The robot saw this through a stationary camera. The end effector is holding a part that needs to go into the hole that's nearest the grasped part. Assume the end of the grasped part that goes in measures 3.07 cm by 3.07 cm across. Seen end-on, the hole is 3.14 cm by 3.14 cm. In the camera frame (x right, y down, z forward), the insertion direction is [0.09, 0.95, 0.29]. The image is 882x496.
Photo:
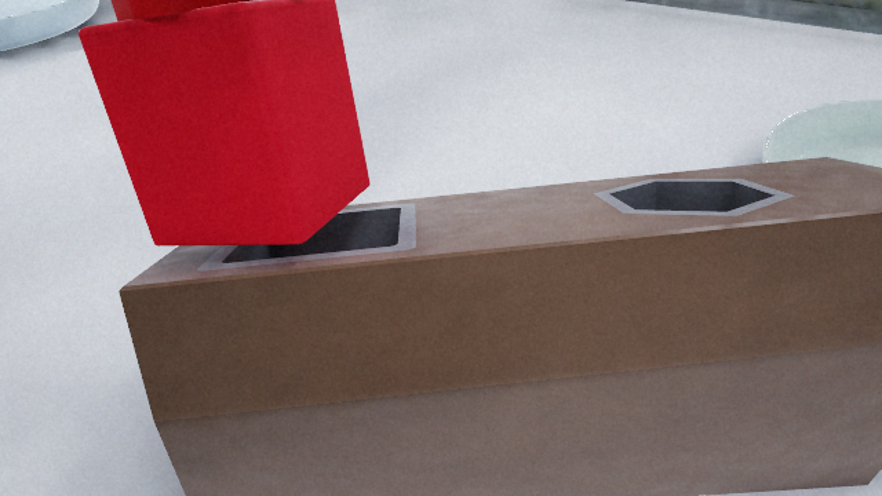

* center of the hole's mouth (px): (322, 231)
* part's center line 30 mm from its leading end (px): (227, 51)
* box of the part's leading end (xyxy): [151, 184, 372, 246]
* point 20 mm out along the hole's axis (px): (306, 131)
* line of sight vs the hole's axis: 76 deg
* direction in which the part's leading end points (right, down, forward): [0.13, 0.91, 0.40]
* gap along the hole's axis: 5.5 mm
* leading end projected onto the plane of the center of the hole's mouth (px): (275, 240)
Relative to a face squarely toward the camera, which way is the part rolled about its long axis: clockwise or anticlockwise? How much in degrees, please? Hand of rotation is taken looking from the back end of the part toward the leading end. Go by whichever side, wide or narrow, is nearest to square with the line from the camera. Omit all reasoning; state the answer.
clockwise, 36 deg
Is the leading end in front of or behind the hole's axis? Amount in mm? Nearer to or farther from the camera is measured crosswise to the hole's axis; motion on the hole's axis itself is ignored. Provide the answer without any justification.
in front, 1.0 mm
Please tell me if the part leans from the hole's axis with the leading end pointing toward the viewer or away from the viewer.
away
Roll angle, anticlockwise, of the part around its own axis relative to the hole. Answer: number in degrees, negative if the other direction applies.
-19
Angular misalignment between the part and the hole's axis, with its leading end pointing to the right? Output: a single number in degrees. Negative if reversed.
+4
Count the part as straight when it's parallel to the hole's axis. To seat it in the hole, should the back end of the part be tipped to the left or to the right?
right
